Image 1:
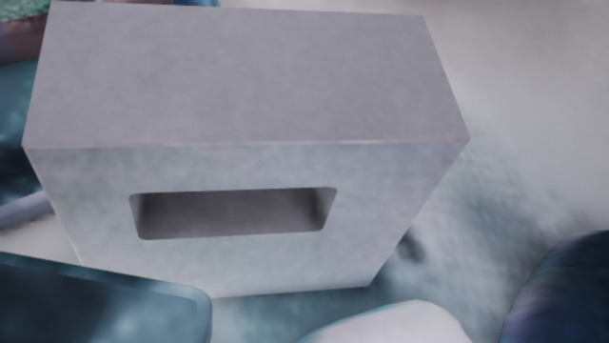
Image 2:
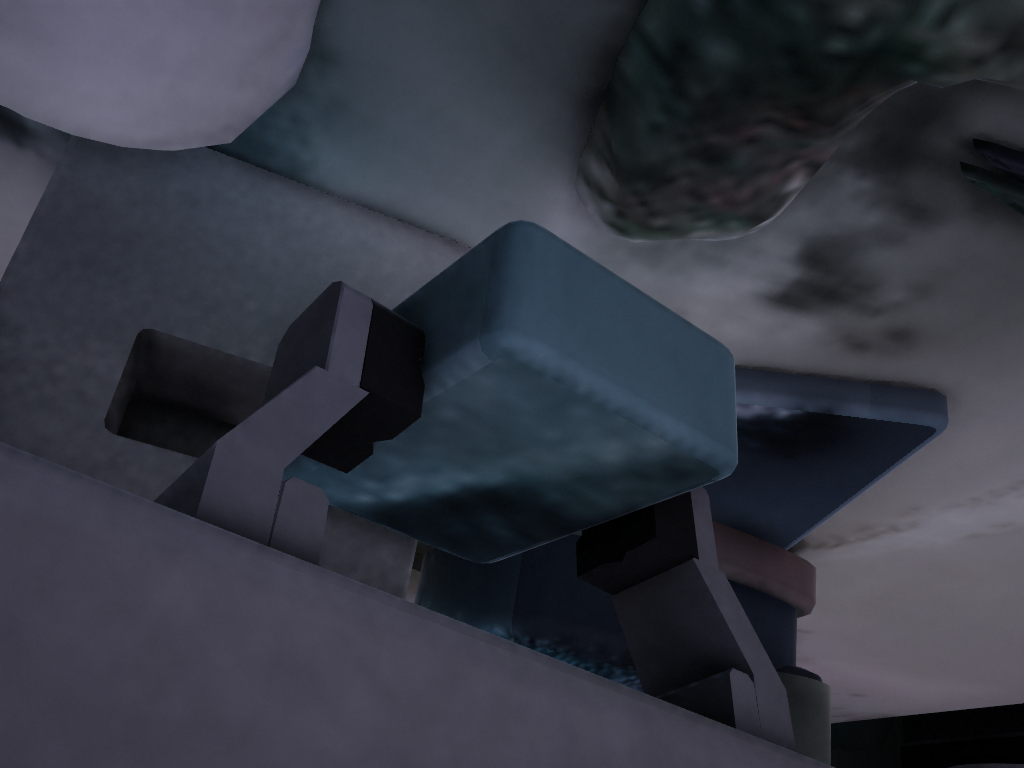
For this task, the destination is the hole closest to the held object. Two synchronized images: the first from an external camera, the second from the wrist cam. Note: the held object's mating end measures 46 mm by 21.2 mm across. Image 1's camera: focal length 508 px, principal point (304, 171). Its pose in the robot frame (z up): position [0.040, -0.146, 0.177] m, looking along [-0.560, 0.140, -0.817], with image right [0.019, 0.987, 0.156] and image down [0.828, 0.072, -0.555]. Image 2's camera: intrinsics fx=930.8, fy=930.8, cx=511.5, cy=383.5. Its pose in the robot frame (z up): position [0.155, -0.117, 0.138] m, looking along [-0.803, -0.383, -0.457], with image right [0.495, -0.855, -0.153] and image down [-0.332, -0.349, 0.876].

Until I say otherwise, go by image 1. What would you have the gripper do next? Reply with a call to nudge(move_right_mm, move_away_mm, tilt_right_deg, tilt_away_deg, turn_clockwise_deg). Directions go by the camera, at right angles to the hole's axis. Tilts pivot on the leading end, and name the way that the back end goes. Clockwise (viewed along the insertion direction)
nudge(28.2, 10.2, 15, -7, 0)
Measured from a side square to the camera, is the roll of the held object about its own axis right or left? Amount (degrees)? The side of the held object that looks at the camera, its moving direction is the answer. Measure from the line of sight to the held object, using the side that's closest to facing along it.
15 degrees left
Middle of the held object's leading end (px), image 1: (100, 281)
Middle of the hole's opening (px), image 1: (235, 214)
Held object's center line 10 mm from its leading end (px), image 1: (82, 334)
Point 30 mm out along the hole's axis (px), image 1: (244, 338)
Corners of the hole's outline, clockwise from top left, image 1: (127, 193), (339, 186), (321, 231), (138, 240)
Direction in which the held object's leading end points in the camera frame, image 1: [0.14, -0.86, 0.49]
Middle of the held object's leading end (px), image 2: (392, 477)
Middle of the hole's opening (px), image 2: (244, 413)
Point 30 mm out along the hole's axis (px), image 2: (270, 353)
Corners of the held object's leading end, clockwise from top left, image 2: (300, 381), (492, 470), (479, 568), (271, 485)
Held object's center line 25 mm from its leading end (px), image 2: (473, 432)
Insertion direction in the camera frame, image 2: [-0.39, 0.37, 0.84]
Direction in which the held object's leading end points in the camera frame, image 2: [-0.63, 0.36, 0.69]
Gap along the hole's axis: 20 mm
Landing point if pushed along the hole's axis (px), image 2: (364, 505)
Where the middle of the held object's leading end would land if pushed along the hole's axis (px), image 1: (108, 193)
